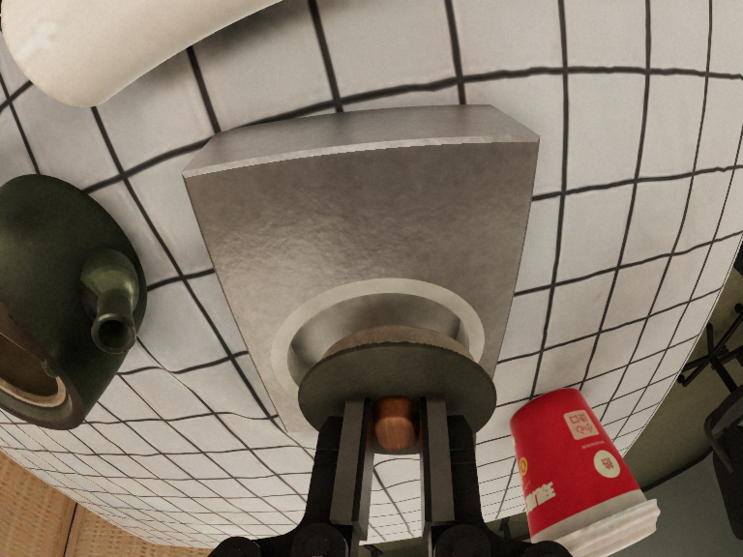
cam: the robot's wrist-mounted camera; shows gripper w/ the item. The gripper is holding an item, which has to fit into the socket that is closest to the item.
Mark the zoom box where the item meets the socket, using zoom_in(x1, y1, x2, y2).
zoom_in(170, 180, 540, 550)
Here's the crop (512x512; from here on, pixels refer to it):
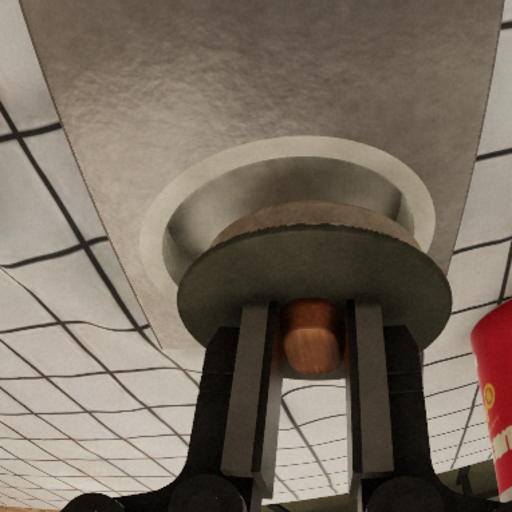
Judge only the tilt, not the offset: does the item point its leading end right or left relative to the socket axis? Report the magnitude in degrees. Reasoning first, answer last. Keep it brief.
Leading end at (315, 276)
20 mm back along its center line: (313, 350)
If it were straight, that would be at (327, 350)
The difference has a component of 14.3 px left
At about 4.76 px/mm, that's 14.3 / 4.76 = 3.0 mm
Its back end leans asin(3.0 / 20) = 9° that way, so its leading end points right
=> Right, 9°
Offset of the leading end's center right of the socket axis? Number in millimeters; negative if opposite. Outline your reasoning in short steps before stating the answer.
Leading end at (315, 276), socket at (290, 253)
Gap along the axis ≈ 7.6 mm
Pushed straight in, it lands at (310, 252)
Its miss has a component of 20.4 px right
Scale that way ≈ 4.12 px/mm
Offset = 20.4 / 4.12 = 5.0 mm
=> 5.0
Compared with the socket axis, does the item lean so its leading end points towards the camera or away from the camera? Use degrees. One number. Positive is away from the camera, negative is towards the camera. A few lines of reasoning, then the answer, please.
Leading end at (315, 276)
20 mm back along its center line: (313, 350)
If it were straight, that would be at (327, 350)
The difference has a component of 1.2 px towards the camera
At about 2.15 px/mm, that's 1.2 / 2.15 = 0.6 mm
Its back end leans asin(0.6 / 20) = 2° that way, so its leading end points away from the camera
=> 2
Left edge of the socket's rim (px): (166, 270)
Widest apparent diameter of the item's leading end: 221 px
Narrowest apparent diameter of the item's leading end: 135 px
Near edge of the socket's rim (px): (273, 158)
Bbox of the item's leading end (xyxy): [204, 197, 425, 333]
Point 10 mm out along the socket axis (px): (295, 286)
